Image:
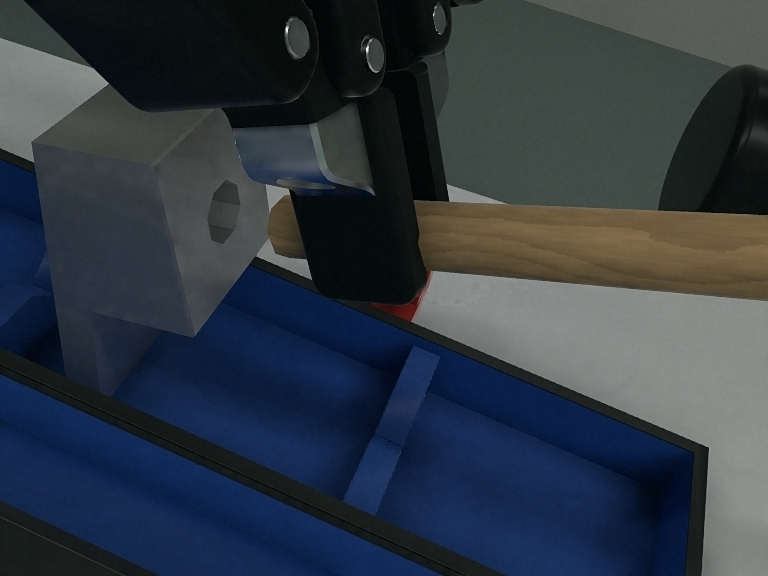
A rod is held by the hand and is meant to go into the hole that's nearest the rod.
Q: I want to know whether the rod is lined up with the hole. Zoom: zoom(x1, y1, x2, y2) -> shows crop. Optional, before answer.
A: zoom(160, 140, 340, 320)
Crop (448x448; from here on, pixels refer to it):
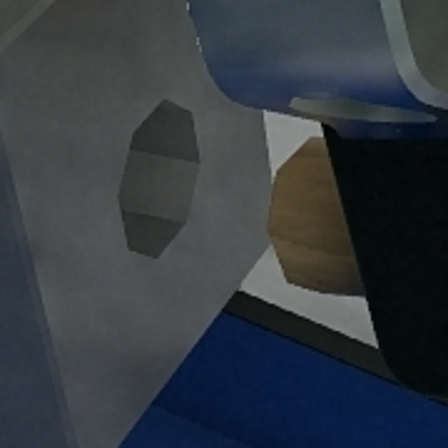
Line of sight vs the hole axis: 63°
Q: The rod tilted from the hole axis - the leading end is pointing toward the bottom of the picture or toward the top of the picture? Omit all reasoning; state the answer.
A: Down
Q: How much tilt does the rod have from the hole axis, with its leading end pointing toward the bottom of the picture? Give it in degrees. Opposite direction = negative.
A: 6
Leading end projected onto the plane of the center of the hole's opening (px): [142, 180]
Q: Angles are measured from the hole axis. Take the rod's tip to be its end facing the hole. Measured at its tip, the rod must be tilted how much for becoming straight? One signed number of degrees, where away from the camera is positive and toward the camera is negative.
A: -13°
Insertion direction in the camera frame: [-0.94, -0.21, 0.26]
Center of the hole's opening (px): [160, 179]
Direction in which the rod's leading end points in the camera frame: [-0.87, -0.09, 0.48]
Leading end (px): [308, 215]
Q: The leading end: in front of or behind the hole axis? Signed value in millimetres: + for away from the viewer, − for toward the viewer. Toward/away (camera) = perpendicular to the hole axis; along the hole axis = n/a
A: -3
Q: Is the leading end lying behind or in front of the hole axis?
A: In front
